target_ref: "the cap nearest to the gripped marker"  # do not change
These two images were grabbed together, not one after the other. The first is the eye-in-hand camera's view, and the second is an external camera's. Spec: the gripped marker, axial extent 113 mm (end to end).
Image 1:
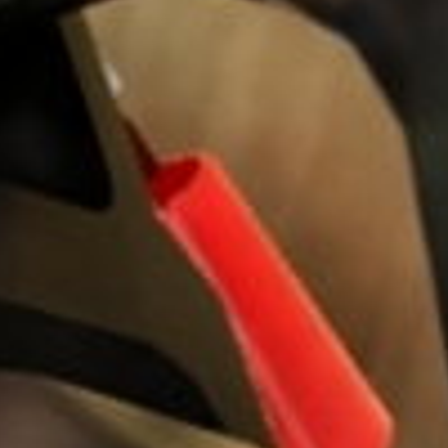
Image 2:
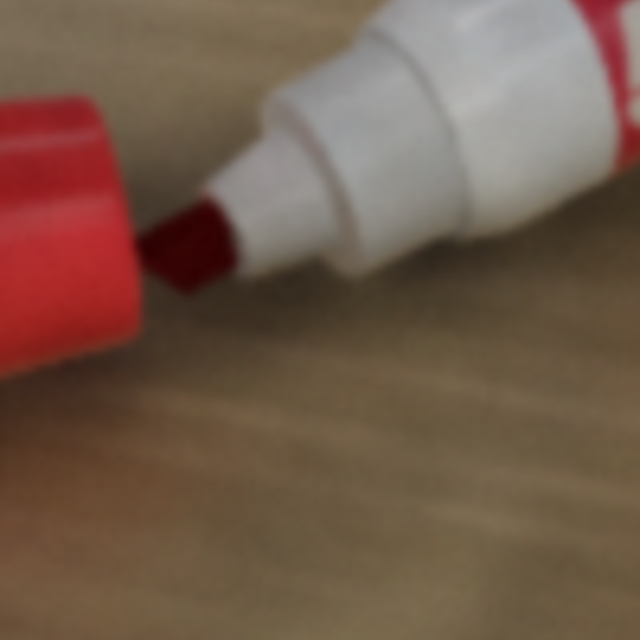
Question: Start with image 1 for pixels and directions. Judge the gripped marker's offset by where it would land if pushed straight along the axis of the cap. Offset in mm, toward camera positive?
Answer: -1.7 mm

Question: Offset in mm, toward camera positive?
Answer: -1.7 mm

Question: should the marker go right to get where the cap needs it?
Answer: no

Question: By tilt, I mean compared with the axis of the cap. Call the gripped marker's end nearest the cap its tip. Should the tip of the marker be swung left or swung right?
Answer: It should be swung left.

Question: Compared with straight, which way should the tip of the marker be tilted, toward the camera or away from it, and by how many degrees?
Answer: Toward the camera, 8°

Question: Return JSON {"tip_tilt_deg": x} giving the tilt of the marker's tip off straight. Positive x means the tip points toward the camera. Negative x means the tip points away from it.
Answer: {"tip_tilt_deg": -8}

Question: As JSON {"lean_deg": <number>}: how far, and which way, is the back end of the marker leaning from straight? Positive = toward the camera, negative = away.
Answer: {"lean_deg": 8}
